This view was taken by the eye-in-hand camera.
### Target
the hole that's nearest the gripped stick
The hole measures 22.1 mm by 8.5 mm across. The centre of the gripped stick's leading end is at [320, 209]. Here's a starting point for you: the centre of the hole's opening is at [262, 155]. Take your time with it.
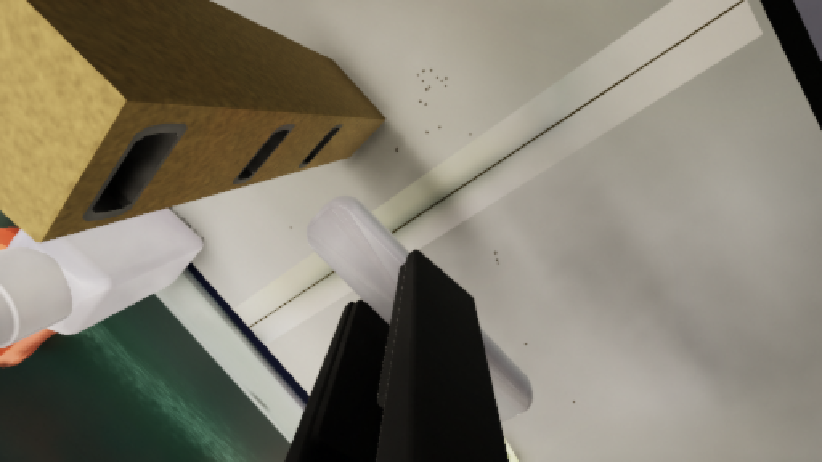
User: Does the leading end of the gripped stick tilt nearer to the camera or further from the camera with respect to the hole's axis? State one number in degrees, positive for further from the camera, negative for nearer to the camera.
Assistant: -1
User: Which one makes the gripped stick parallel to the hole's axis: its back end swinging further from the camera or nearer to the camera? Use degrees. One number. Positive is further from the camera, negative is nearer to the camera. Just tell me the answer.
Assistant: -1
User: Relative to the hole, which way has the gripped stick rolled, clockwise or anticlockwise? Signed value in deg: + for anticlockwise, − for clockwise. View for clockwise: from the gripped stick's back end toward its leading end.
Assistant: 5
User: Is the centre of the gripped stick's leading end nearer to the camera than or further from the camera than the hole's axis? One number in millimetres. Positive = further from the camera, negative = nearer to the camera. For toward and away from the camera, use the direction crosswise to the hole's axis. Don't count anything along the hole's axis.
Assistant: -11.8
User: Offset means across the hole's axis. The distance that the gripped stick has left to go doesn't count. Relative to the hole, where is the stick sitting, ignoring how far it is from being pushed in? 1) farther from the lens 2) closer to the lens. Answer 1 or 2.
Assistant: 2
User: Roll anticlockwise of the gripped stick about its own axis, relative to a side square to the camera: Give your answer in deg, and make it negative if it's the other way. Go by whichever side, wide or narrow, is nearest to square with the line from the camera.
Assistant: 32
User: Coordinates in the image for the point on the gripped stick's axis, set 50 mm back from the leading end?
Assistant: [436, 329]
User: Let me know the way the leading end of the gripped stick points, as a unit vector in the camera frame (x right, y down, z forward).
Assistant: [-0.68, -0.72, -0.12]
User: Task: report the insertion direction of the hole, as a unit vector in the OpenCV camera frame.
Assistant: [-0.68, -0.72, -0.11]
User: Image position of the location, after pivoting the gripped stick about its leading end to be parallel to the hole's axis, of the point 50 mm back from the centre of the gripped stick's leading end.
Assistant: [437, 329]
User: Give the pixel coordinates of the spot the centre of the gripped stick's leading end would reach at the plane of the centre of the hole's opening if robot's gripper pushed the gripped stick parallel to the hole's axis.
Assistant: [255, 142]
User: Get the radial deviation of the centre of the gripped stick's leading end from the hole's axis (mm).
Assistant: 11.8 mm
